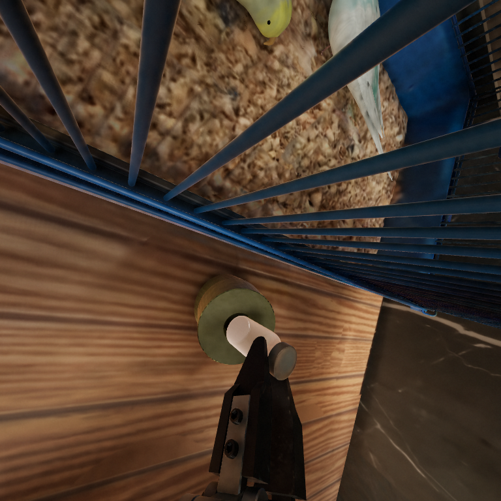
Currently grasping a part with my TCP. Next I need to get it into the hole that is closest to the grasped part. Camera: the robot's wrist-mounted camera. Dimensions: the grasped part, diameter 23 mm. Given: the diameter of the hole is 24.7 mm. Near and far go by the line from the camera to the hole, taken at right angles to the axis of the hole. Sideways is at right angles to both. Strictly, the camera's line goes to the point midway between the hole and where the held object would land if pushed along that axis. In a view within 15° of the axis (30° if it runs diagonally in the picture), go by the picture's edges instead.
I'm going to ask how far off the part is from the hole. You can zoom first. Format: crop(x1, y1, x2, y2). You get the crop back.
crop(170, 320, 290, 440)
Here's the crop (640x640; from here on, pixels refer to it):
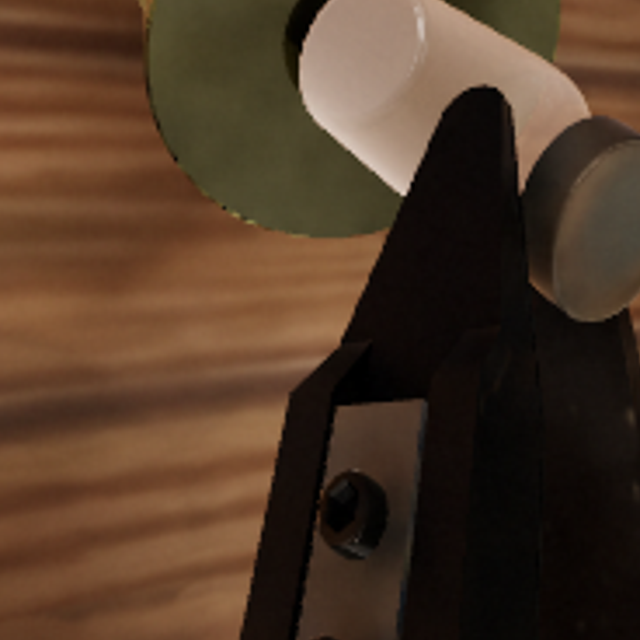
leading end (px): (362, 49)
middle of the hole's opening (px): (363, 38)
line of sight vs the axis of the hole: 29°
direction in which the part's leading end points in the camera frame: [-0.59, -0.06, 0.80]
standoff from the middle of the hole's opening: 6 mm
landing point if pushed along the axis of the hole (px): (355, 31)
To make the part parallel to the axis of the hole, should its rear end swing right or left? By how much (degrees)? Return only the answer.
left, 21°
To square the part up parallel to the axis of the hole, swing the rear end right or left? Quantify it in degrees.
left, 21°
